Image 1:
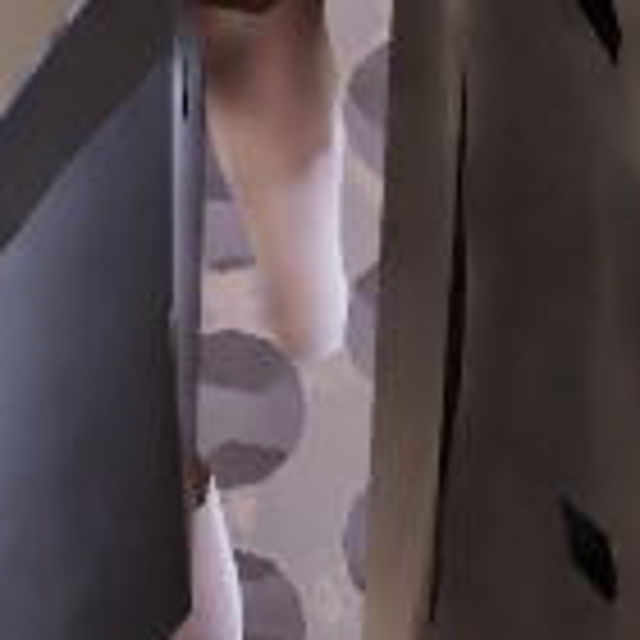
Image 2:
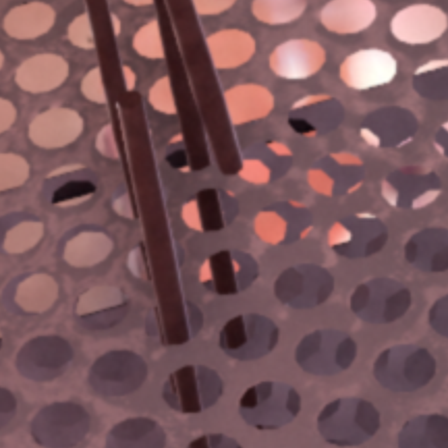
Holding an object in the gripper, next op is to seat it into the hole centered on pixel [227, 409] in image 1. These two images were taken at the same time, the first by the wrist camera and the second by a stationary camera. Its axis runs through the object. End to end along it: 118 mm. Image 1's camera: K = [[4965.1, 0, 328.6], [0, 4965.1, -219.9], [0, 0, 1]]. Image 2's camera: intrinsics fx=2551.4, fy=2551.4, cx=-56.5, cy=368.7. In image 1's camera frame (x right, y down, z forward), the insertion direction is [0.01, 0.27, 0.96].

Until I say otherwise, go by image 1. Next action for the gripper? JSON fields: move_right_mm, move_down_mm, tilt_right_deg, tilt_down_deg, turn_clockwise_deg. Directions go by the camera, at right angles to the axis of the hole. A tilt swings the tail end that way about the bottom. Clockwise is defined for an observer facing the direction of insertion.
{"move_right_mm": -4.3, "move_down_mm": 0.2, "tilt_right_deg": 0, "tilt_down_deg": -5, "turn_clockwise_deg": 0}
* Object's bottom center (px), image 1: (309, 326)
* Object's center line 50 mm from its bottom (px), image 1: (292, 223)
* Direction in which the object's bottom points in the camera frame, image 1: [0.01, 0.18, 0.98]
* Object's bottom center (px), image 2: (231, 165)
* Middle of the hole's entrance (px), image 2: (229, 272)
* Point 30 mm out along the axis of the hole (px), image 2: (199, 121)
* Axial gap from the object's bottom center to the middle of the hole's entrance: 0.0243 m
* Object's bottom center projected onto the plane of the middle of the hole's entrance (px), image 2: (253, 286)
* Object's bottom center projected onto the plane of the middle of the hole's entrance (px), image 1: (314, 405)
